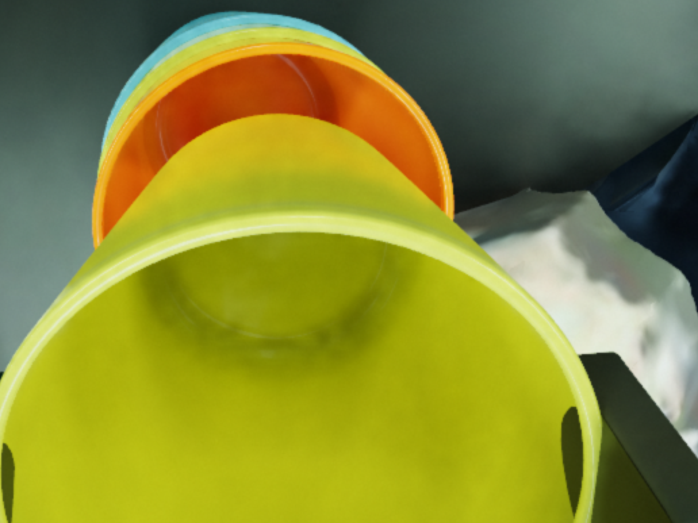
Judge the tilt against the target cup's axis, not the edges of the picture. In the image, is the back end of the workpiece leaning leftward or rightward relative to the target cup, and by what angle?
Leftward, 6°

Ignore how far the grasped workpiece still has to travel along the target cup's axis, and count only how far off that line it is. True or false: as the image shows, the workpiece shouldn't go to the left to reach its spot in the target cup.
True
